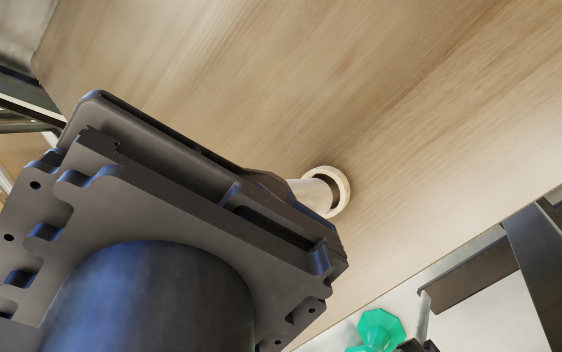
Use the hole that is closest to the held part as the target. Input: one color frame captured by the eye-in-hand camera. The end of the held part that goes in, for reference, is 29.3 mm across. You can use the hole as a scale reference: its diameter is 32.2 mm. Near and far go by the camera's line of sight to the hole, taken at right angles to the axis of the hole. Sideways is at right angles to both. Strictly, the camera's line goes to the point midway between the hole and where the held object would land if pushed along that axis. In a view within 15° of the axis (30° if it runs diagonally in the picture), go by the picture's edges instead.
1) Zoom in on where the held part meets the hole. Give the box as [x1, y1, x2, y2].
[290, 140, 390, 240]
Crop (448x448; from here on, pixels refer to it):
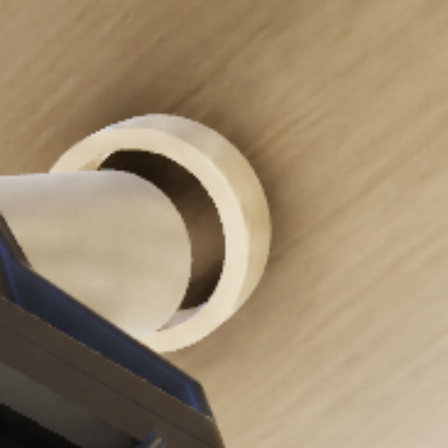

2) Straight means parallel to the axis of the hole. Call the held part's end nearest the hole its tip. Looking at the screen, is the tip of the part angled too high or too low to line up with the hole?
Too low

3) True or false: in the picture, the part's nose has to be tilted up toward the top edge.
True
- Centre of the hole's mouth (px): [136, 241]
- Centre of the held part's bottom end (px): [111, 256]
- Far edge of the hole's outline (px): [66, 285]
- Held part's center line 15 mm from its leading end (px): [74, 263]
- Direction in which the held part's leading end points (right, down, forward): [0.48, -0.02, 0.88]
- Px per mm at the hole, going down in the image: 5.7
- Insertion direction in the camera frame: [0.45, -0.17, 0.88]
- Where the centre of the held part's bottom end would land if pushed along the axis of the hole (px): [135, 241]
